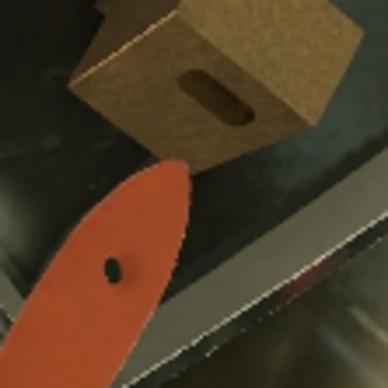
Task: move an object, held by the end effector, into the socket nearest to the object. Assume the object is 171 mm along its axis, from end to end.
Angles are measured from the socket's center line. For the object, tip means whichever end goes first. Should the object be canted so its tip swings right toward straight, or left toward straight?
Left

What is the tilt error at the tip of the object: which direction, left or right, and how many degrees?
Right, 2.4°

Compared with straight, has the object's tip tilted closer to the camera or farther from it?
Closer to the camera.

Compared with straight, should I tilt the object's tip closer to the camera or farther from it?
Farther from the camera.

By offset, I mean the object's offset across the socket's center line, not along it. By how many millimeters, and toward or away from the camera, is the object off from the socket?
2.0 mm toward the camera.
